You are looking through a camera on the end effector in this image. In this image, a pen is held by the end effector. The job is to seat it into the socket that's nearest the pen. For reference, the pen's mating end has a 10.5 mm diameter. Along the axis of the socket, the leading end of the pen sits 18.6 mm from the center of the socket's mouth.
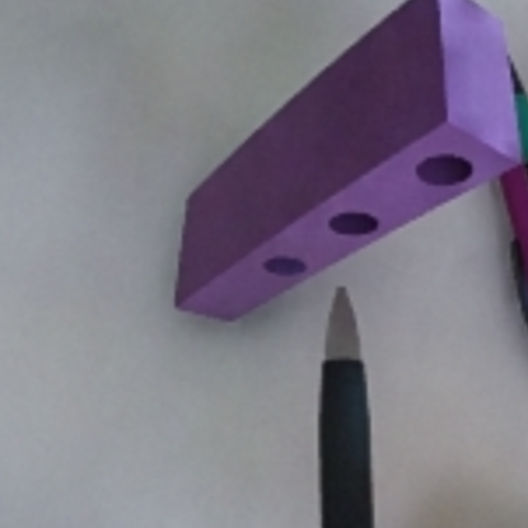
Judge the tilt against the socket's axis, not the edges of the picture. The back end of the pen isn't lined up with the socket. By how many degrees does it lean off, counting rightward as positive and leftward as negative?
+2°
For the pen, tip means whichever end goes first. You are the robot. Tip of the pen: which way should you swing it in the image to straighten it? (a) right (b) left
a
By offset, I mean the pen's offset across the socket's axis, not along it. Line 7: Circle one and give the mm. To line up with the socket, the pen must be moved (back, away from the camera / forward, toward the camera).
Back, away from the camera, 5.0 mm
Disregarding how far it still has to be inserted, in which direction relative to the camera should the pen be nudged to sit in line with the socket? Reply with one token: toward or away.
away
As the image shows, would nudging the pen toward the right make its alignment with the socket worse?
No
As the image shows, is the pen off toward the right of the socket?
No
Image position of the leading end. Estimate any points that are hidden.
[341, 287]
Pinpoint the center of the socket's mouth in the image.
[353, 224]
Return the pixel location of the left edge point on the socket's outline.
[328, 223]
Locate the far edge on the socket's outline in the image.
[353, 235]
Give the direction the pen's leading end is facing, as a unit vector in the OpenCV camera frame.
[-0.04, -0.95, 0.30]
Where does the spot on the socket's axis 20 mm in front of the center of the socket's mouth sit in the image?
[352, 302]
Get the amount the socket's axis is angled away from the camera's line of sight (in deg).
62°
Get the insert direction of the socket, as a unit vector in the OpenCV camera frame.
[-0.01, -0.96, 0.29]
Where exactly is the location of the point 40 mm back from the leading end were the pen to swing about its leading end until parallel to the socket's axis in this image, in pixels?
[339, 471]
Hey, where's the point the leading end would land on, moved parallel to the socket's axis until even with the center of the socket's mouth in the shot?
[343, 213]
